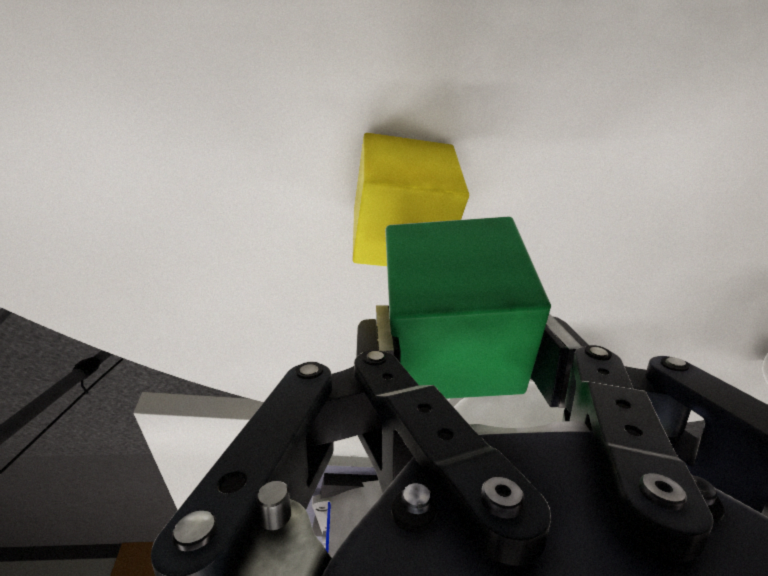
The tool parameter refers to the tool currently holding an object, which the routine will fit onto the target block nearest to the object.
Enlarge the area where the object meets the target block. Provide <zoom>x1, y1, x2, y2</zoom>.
<zoom>280, 110, 570, 400</zoom>
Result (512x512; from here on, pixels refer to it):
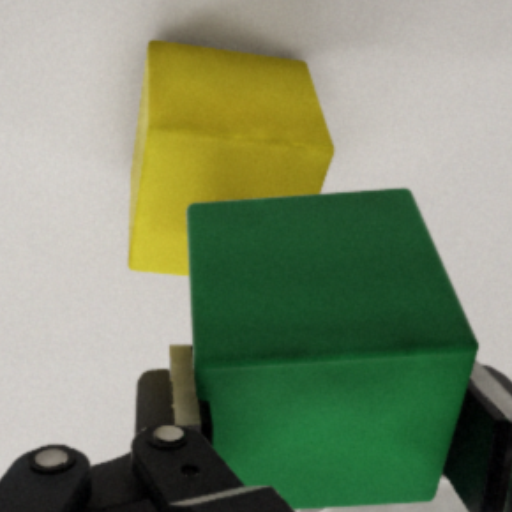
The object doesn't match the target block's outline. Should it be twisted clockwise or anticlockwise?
clockwise
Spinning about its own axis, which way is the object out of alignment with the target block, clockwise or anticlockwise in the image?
It's out anticlockwise.
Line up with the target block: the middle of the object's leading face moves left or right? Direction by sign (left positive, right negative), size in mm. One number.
+15
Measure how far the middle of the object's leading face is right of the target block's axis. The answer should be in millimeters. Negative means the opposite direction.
+15
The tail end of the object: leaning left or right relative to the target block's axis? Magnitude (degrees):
0°
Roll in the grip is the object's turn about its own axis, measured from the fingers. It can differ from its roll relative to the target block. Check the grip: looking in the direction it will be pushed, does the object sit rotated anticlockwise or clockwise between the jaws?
It sits rotated anticlockwise between the jaws.
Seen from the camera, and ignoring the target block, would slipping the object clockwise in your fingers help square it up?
Yes
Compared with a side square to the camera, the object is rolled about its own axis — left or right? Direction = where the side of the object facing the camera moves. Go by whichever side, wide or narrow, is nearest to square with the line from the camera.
Right
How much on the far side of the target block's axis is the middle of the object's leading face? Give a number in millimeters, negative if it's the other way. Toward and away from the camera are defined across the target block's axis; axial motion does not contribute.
-1
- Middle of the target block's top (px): (225,215)
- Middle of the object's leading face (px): (294,277)
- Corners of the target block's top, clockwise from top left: (148,125), (337,148), (288,288), (127,273)
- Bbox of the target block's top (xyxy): [127, 125, 337, 288]
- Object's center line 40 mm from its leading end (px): (320,404)
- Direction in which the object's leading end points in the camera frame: [-0.03, -0.69, 0.73]
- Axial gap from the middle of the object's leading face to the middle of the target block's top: 30 mm
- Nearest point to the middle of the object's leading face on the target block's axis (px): (234,289)
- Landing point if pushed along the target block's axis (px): (278,203)
